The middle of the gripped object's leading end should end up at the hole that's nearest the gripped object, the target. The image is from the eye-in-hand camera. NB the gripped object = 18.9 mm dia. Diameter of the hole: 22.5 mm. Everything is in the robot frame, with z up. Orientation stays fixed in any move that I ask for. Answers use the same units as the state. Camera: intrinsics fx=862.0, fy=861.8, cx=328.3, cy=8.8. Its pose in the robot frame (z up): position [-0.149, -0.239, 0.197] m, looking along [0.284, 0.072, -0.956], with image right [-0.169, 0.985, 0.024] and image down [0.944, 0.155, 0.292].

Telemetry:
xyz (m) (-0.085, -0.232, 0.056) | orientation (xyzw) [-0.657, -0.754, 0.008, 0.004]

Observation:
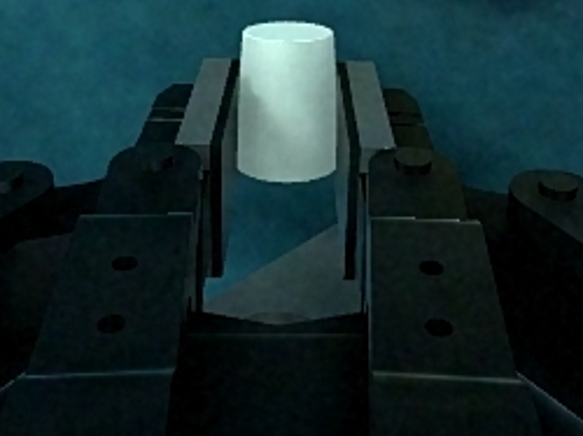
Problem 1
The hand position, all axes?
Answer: (-0.085, -0.232, 0.056)
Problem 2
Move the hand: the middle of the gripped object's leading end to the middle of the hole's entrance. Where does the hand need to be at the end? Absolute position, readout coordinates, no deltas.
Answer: (-0.055, -0.227, 0.069)
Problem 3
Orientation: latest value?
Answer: [-0.657, -0.754, 0.008, 0.004]
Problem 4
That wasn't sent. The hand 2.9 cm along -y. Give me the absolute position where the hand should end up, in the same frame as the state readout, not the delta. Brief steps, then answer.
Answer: Now at (-0.085, -0.232, 0.056)
Move by (0.000, -0.029, 0.000)
x: -0.085 + 0.000 = -0.085
y: -0.232 - 0.029 = -0.261
z: 0.056 + 0.000 = 0.056
=> (-0.085, -0.261, 0.056)
